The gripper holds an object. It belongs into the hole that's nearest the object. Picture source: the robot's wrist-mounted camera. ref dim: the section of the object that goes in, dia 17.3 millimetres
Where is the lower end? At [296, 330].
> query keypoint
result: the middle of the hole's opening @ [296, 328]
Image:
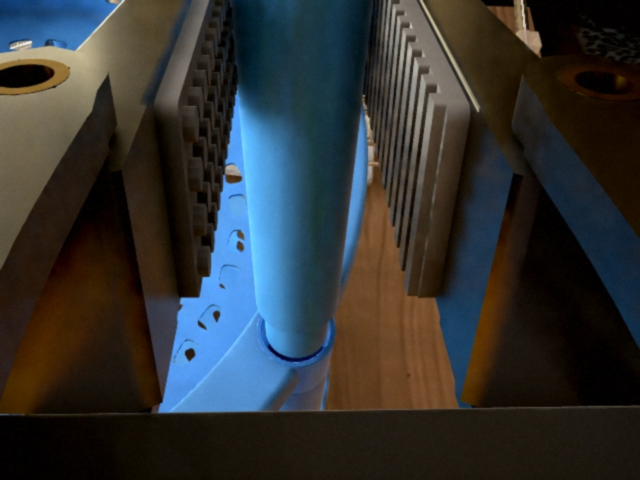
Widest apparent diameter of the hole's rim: 68 px
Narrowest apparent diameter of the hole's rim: 64 px
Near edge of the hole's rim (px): [295, 361]
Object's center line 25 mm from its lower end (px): [297, 283]
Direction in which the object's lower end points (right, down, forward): [-0.04, 0.58, 0.81]
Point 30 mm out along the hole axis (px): [297, 285]
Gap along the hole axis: 0.31 cm
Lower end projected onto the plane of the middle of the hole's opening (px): [296, 334]
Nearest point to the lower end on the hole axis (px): [296, 324]
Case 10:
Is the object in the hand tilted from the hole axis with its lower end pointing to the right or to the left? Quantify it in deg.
1° right
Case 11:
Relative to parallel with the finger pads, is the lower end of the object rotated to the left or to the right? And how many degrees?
0°
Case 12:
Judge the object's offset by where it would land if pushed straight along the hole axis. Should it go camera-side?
No.
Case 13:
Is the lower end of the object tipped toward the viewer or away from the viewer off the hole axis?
Toward
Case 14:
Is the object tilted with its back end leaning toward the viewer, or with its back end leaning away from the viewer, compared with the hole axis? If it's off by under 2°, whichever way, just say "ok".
Away
